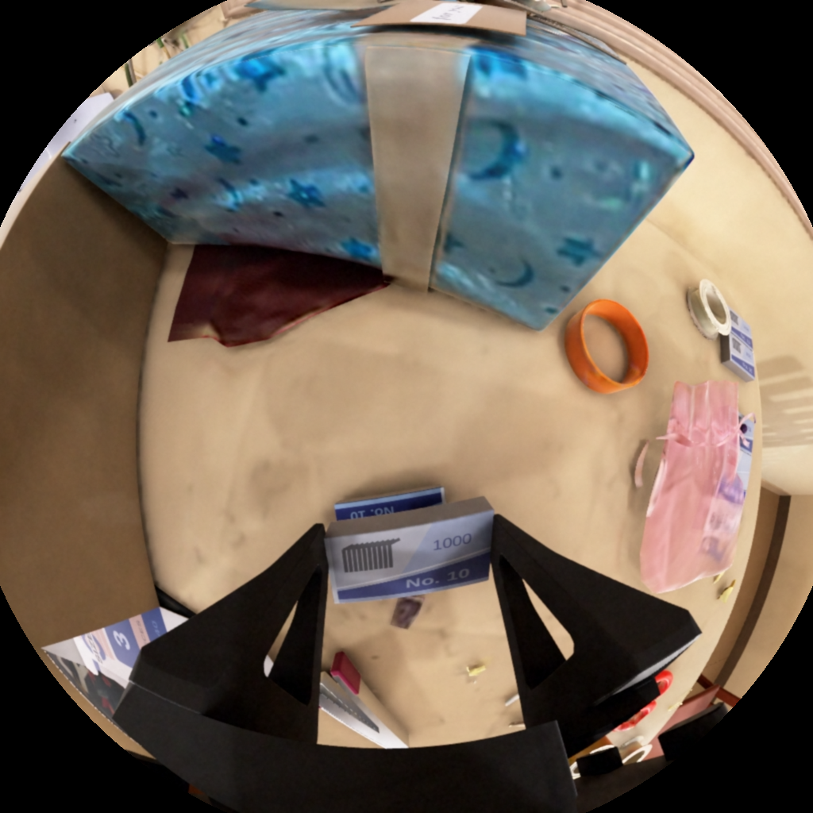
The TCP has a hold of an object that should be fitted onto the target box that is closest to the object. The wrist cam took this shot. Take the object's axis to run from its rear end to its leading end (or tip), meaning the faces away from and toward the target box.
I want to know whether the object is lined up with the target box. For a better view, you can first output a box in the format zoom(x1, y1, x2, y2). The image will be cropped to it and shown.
zoom(250, 420, 520, 690)
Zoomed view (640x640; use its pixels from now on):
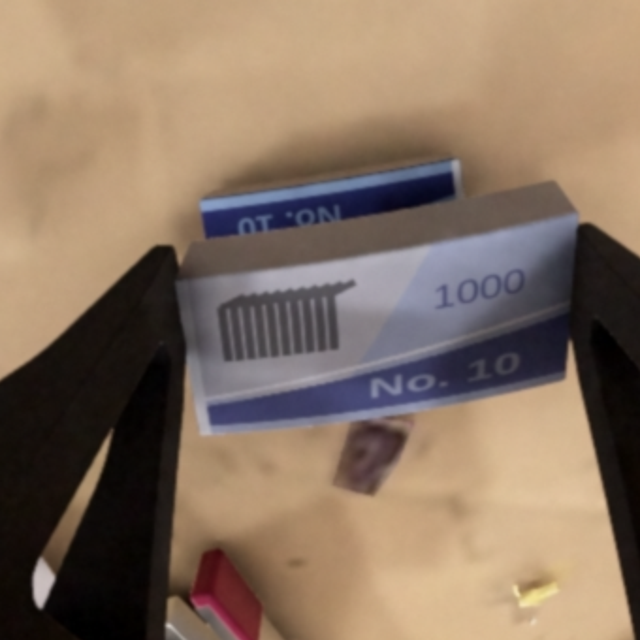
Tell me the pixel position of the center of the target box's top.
(340, 263)
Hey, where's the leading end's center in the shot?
(373, 298)
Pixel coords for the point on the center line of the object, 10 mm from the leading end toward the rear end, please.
(376, 331)
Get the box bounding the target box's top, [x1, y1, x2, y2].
[192, 156, 485, 356]
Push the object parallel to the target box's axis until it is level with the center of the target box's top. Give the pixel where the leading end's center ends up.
(369, 262)
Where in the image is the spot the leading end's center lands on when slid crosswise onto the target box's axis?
(338, 299)
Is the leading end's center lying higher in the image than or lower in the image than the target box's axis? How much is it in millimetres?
higher, 0.1 mm
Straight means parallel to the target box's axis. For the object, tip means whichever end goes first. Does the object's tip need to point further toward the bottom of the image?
Yes
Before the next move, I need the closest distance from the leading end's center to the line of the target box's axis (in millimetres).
5.9 mm
